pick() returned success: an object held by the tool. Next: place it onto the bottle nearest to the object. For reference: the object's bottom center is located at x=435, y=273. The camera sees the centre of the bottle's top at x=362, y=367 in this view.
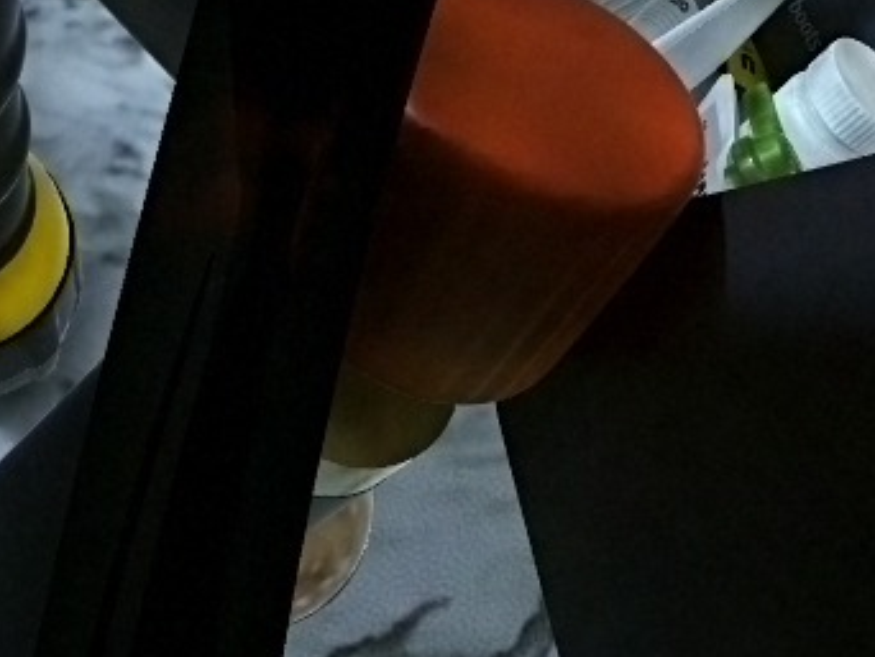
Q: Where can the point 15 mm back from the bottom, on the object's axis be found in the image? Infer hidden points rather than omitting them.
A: x=511, y=142
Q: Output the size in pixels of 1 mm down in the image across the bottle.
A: 9.5
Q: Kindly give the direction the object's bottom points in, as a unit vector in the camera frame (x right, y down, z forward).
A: [-0.33, 0.67, 0.67]
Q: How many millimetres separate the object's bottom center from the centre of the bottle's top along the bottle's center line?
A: 19 mm
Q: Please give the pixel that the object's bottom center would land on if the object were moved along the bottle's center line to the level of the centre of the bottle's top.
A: x=367, y=353
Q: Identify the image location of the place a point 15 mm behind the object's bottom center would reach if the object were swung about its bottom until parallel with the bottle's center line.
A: x=518, y=174
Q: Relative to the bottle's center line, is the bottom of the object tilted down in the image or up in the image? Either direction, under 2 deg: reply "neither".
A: down
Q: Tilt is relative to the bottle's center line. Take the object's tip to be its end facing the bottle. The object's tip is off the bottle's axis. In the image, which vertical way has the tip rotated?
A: Down
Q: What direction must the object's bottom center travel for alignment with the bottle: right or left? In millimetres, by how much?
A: 1 mm left
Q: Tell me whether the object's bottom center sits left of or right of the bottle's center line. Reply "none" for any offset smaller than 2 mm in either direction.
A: none
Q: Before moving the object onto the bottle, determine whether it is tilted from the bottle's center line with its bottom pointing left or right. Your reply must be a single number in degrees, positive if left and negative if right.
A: -1
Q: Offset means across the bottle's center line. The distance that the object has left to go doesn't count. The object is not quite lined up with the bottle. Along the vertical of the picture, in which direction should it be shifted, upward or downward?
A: Downward
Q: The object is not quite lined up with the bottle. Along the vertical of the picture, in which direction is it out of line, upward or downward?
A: Upward
